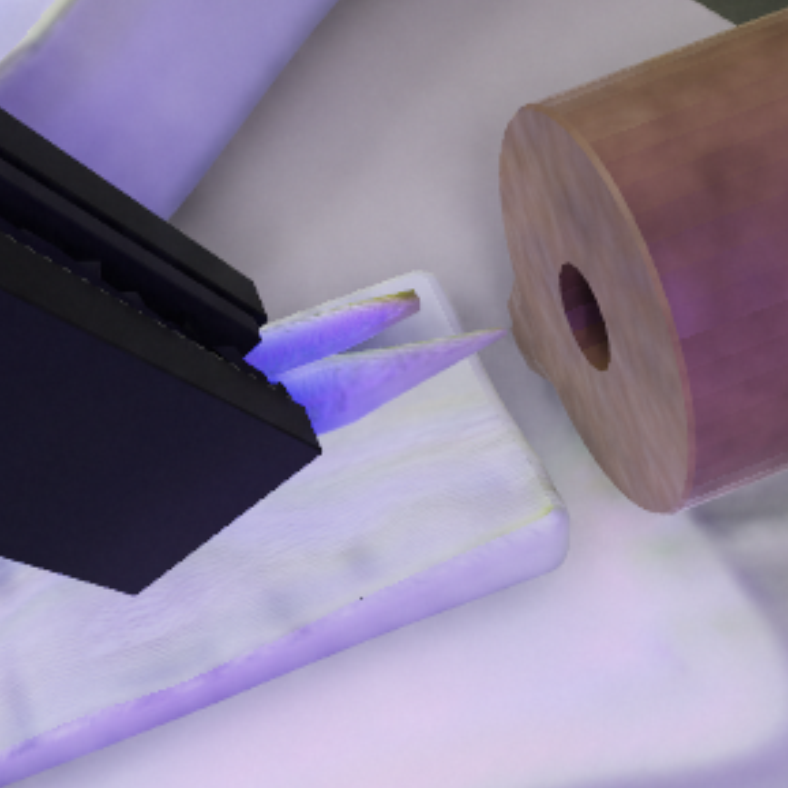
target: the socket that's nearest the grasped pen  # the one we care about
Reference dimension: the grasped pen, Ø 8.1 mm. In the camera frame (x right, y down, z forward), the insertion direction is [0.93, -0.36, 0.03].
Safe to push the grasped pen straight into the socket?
Not yet. Move the grasped pen 2 mm toward the bottom of the picture. Then slide it straight in.
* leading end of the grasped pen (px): [505, 330]
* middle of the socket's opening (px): [584, 317]
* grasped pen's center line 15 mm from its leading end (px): [382, 375]
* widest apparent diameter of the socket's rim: 115 px
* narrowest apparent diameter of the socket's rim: 35 px
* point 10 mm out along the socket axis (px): [503, 348]
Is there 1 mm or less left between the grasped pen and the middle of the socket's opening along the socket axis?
no
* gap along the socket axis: 9 mm
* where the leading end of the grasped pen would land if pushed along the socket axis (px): [580, 302]
